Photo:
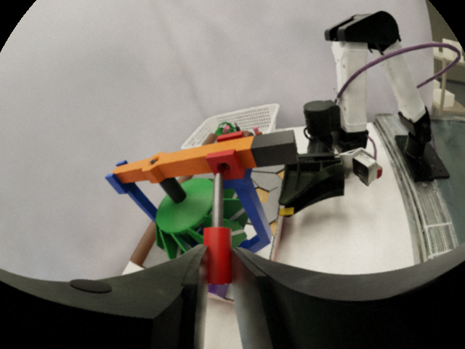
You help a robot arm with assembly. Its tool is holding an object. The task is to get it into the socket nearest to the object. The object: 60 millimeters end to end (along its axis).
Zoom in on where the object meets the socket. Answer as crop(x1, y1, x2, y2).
crop(150, 130, 250, 230)
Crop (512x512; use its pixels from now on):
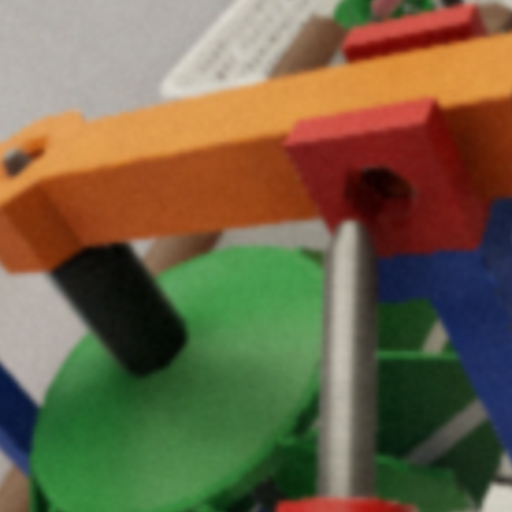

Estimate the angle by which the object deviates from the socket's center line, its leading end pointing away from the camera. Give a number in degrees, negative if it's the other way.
-14

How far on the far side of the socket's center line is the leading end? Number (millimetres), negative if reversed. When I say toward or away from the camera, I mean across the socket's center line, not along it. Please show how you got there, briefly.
Leading end at [351, 225], socket at [379, 196]
Gap along the axis ≈ 2.6 mm
Pushed straight in, it lands at [358, 210]
Its miss has a component of 20.9 px farther from the camera
Scale that way ≈ 6.07 px/mm
Offset = 20.9 / 6.07 = 3.4 mm
Final answer: 3.4

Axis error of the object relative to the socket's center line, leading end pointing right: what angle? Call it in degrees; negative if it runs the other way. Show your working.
Leading end at [351, 225]
30 mm back along its center line: [346, 490]
If it were straight, that would be at [254, 442]
The difference has a component of 106.8 px right
At about 10.18 px/mm, that's 106.8 / 10.18 = 10.5 mm
Its rear end leans asin(10.5 / 30) = 20° that way, so its leading end points left
Final answer: -20

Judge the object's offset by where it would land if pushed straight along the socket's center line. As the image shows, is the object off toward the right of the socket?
No
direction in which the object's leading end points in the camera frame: [-0.01, -0.90, 0.44]
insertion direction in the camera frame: [0.26, -0.68, 0.69]
